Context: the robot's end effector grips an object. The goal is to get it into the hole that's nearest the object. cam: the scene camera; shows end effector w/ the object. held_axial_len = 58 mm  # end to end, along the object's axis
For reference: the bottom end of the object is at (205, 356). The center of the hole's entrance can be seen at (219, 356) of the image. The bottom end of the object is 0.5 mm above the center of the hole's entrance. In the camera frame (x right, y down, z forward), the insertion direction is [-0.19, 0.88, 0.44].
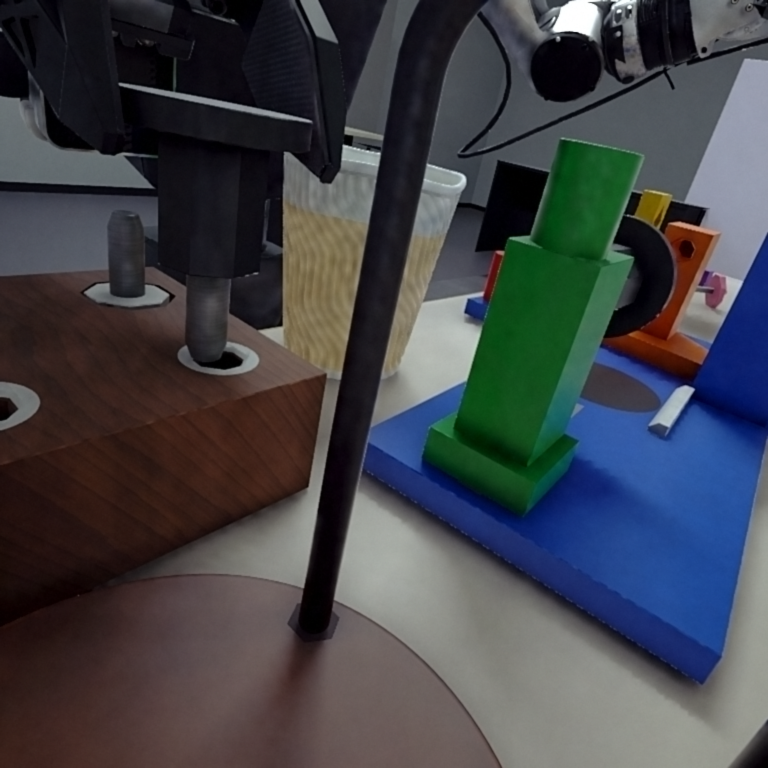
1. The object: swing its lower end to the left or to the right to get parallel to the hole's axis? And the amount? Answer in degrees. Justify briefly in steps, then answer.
Lower end at (205, 356)
50 mm back along its center line: (214, 144)
If it were straight, that would be at (216, 144)
The difference has a component of 1.9 px to the left
At about 4.98 px/mm, that's 1.9 / 4.98 = 0.4 mm
Its tail end leans asin(0.4 / 50) = 0° that way
Final answer: 0°
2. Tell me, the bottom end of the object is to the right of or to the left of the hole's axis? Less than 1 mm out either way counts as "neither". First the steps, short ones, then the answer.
Lower end at (205, 356), hole at (219, 356)
Gap along the axis ≈ 0.5 mm
Pushed straight in, it lands at (205, 357)
Its miss has a component of 13.4 px to the left
Scale that way ≈ 4.11 px/mm
Offset = 13.4 / 4.11 = 3.3 mm
Final answer: left
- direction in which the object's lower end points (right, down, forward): [-0.18, 0.88, 0.43]
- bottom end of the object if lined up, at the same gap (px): (219, 355)
